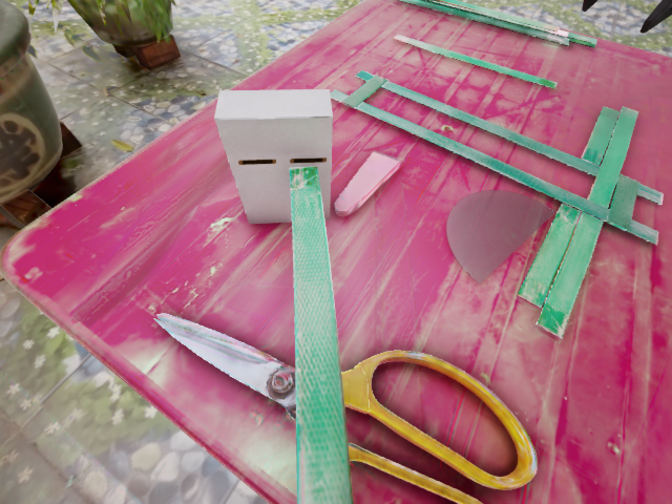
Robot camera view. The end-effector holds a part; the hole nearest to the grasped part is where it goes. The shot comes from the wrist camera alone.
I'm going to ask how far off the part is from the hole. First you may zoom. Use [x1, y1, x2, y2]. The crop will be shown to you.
[240, 110, 370, 240]
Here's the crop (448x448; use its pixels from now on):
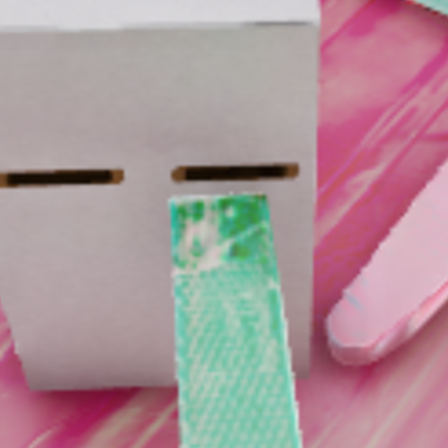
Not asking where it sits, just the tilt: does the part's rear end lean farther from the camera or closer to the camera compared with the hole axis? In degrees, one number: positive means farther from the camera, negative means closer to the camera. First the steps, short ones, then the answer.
If it were straight, the part would be seen about 42° from end-on
It's seen about 38° from end-on
Its rear end leans 42 - 38 = 4° closer to the camera, so its leading end points farther from the camera
Answer: -4
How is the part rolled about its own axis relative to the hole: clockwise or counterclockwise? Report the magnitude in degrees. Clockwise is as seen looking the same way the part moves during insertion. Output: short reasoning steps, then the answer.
Across its leading end, its midline runs from (171, 200) to (265, 194)
Matched to the hole, that would run from (170, 199) to (265, 195)
So it's rolled about 2° counterclockwise
Answer: 2 degrees counterclockwise
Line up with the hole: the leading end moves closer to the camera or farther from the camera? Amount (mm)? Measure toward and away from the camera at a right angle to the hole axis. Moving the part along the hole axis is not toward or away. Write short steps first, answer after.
Leading end at (218, 197), hole at (235, 172)
Gap along the axis ≈ 12.5 mm
Pushed straight in, it lands at (216, 145)
Its miss has a component of 28.3 px closer to the camera
Scale that way ≈ 4.76 px/mm
Offset = 28.3 / 4.76 = 5.9 mm
Answer: 5.9 mm farther
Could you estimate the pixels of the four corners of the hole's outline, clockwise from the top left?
(182, 168), (287, 164), (287, 177), (183, 180)
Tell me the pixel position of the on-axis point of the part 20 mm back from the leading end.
(222, 284)
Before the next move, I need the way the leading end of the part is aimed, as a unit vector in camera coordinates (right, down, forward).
[-0.09, -0.81, 0.59]
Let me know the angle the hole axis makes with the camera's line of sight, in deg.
41
